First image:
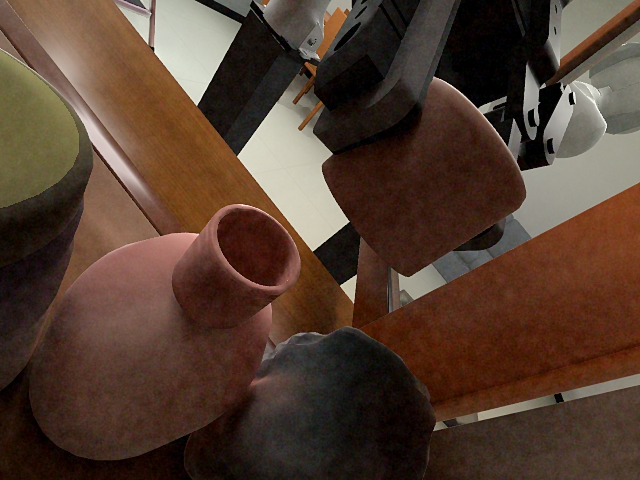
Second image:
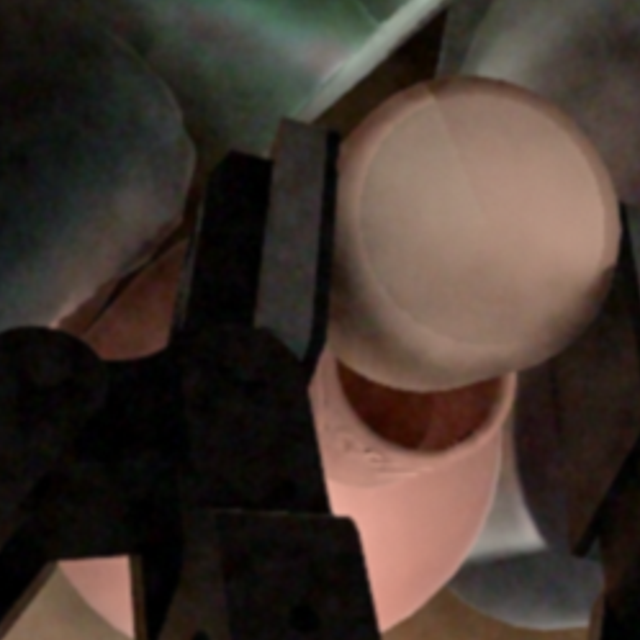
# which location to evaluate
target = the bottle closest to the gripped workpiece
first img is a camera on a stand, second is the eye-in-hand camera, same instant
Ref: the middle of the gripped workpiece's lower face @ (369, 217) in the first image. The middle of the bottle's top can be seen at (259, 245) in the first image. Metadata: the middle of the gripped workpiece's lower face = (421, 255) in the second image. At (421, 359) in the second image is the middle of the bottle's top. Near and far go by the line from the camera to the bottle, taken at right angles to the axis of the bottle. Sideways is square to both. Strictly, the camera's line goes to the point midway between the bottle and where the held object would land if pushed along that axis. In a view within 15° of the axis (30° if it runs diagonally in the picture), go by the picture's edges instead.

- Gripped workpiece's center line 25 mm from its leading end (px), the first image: (463, 145)
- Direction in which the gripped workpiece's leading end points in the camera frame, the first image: [-0.73, 0.57, 0.37]
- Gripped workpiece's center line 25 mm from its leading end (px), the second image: (476, 221)
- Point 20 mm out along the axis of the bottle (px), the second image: (477, 329)
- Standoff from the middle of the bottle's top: 29.8 mm
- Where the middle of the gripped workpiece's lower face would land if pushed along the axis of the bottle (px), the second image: (342, 307)
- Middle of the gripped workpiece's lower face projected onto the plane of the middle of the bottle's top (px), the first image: (294, 275)

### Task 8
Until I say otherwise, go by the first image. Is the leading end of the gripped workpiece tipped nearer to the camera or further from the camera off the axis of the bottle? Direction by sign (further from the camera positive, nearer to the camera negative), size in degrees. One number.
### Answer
-10

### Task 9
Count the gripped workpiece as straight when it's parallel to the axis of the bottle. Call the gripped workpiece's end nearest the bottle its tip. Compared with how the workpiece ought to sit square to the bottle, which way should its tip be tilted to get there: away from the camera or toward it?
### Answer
Away from the camera

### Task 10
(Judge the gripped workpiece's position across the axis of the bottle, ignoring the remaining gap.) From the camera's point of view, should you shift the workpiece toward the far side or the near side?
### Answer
The near side

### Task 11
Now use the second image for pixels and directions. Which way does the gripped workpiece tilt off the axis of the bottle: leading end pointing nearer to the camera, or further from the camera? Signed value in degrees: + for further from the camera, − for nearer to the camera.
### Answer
+10

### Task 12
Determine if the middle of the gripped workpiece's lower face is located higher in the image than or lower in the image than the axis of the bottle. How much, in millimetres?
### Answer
Higher, 11.7 mm
